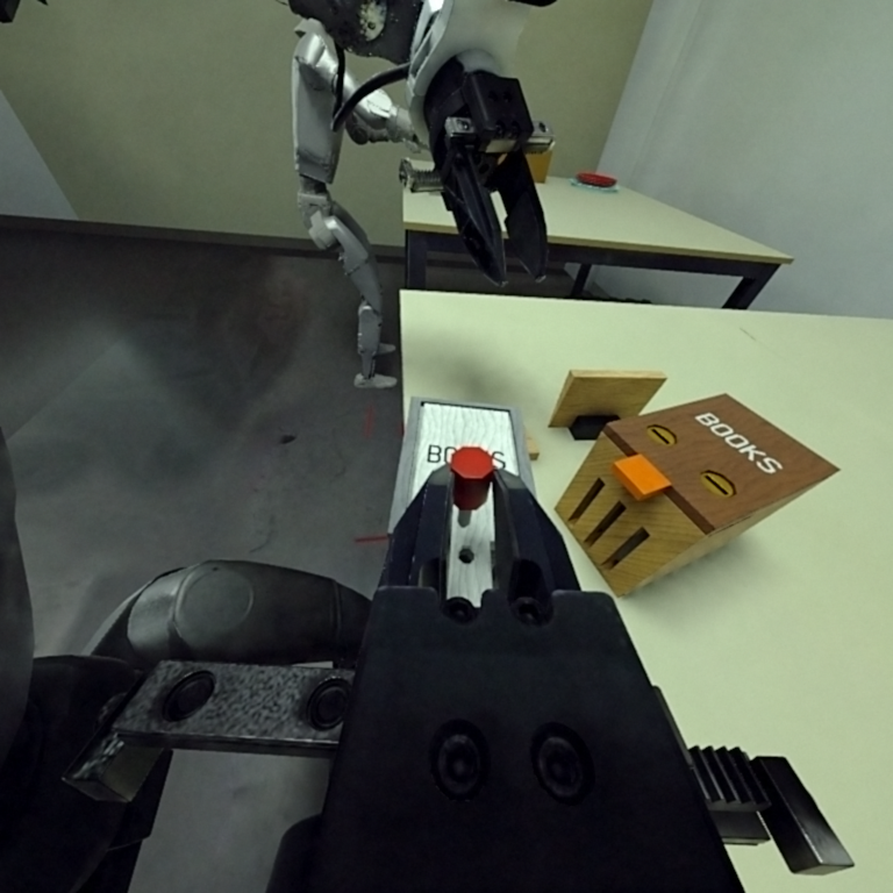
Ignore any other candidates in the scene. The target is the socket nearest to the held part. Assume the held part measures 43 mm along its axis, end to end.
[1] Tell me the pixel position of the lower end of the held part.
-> [463, 525]
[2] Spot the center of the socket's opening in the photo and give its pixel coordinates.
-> [466, 554]
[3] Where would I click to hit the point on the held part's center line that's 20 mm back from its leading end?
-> [466, 499]
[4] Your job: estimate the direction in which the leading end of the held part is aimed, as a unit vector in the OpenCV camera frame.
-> [-0.04, 0.70, 0.72]
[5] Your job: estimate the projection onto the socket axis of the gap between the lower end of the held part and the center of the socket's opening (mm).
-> 10.7
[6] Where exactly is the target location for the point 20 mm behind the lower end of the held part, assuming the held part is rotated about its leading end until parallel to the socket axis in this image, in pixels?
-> [470, 500]
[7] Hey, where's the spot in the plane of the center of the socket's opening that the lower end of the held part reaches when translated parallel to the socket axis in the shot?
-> [460, 536]
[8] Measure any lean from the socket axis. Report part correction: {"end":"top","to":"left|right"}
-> {"end":"top","to":"right"}
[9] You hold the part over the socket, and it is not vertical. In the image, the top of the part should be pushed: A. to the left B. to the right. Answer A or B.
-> B
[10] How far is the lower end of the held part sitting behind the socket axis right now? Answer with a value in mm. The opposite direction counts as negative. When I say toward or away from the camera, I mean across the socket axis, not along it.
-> +7.4
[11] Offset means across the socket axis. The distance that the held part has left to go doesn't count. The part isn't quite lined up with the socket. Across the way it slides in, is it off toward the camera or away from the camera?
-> away
